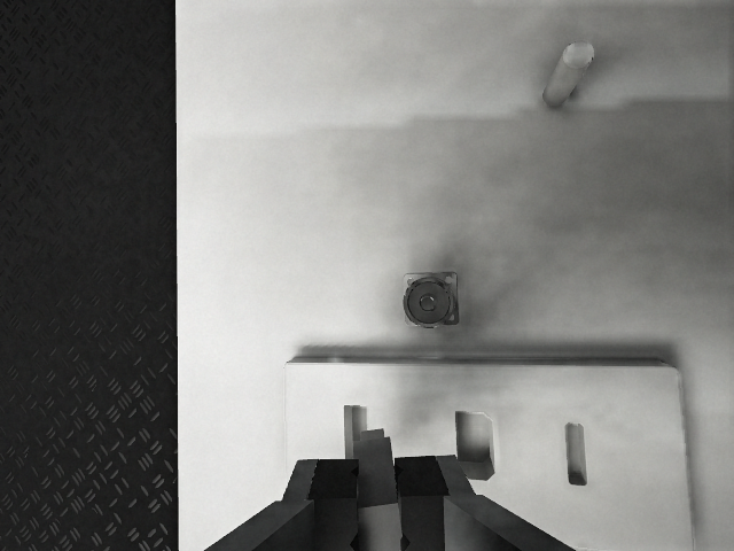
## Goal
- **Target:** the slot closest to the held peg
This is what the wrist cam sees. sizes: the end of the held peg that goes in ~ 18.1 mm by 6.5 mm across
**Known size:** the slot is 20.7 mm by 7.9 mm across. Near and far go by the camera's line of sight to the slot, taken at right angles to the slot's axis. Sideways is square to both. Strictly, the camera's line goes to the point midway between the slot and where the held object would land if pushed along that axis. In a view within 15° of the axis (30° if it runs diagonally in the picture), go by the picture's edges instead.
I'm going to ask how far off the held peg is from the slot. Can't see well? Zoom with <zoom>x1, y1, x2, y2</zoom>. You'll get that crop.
<zoom>270, 361, 460, 551</zoom>
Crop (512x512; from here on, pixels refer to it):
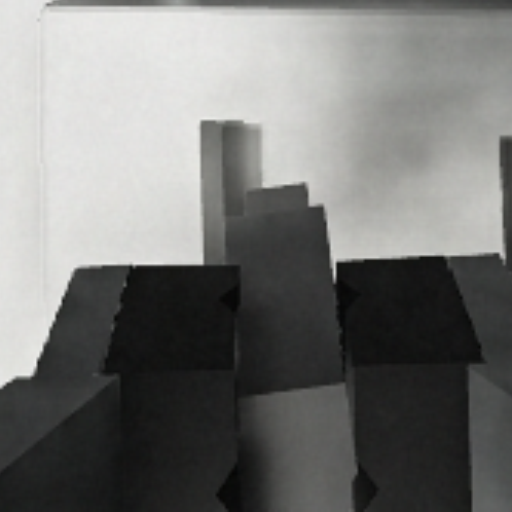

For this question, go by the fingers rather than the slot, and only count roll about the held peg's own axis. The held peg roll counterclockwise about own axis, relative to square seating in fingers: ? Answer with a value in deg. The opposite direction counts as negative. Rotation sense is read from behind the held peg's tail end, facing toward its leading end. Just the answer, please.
+6

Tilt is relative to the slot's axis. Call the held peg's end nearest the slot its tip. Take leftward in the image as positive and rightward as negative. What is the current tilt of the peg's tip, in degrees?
11°

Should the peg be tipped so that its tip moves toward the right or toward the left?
Its tip should move toward the right.

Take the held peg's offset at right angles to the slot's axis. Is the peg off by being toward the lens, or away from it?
Toward the lens, 4.2 mm.

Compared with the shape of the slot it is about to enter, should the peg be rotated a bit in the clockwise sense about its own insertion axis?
Yes

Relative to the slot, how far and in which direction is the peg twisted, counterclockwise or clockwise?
It's twisted 6° counterclockwise.

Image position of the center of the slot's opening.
[232, 208]

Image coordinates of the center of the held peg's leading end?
[287, 274]

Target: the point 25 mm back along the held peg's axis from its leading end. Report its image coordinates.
[295, 448]

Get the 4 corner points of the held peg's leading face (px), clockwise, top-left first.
[245, 190], [306, 182], [330, 358], [268, 366]

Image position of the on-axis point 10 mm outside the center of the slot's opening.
[210, 247]

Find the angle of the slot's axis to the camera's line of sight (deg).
27°

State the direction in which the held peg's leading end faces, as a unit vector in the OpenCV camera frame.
[0.00, 0.03, 1.00]

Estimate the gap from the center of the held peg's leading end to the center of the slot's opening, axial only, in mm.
14.1 mm

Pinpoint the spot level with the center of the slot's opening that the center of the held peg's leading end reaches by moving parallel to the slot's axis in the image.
[310, 214]

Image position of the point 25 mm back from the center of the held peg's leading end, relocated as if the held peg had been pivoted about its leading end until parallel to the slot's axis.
[225, 437]
